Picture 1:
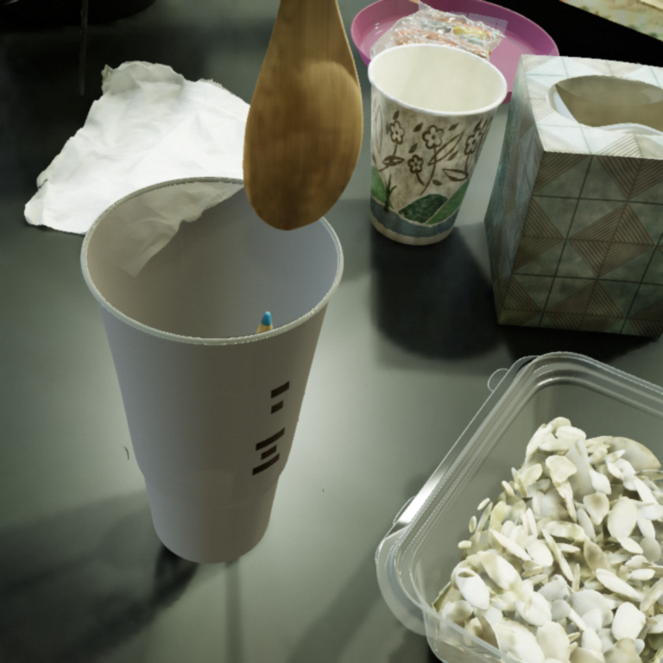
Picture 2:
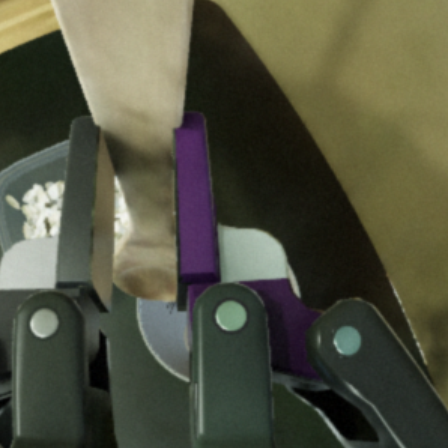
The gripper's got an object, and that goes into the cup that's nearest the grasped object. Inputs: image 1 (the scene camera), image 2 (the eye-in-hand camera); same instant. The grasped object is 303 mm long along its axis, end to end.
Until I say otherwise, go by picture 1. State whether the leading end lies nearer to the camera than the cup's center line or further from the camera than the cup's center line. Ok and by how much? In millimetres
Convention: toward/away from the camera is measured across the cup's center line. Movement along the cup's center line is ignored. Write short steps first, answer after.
Leading end at (299, 224), cup at (214, 250)
Gap along the axis ≈ 2.9 mm
Pushed straight in, it lands at (298, 230)
Its miss has a component of 24.4 px further from the camera
Scale that way ≈ 1.62 px/mm
Offset = 24.4 / 1.62 = 15.1 mm
Answer: Further, 15.1 mm
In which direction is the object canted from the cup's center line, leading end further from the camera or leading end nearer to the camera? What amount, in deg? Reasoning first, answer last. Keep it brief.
Leading end at (299, 224)
50 mm back along its center line: (299, 113)
If it were straight, that would be at (308, 112)
The difference has a component of 2.1 px nearer to the camera
At about 1.49 px/mm, that's 2.1 / 1.49 = 1.4 mm
Its tail end leans asin(1.4 / 50) = 2° that way, so its leading end points further from the camera
Answer: Further, 2°
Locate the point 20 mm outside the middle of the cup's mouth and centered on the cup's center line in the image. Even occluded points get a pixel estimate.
(214, 207)
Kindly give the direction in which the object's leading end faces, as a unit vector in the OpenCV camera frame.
[-0.03, 0.70, 0.71]
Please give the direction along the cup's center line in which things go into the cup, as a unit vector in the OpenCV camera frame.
[-0.09, 0.72, 0.69]
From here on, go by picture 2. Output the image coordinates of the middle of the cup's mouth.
(219, 303)
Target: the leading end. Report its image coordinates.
(159, 296)
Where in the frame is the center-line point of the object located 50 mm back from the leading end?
(156, 275)
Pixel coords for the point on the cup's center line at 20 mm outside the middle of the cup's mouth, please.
(221, 297)
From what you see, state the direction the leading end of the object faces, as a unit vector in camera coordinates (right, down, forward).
[0.00, 0.31, 0.95]
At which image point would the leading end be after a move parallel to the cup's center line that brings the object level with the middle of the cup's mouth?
(160, 297)
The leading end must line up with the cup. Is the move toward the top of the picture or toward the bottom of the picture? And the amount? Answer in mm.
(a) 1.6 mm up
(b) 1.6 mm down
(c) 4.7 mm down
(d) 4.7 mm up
c
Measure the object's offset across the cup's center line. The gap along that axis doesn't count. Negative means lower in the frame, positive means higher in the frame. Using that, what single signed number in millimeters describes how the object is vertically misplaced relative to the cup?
+4.7 mm
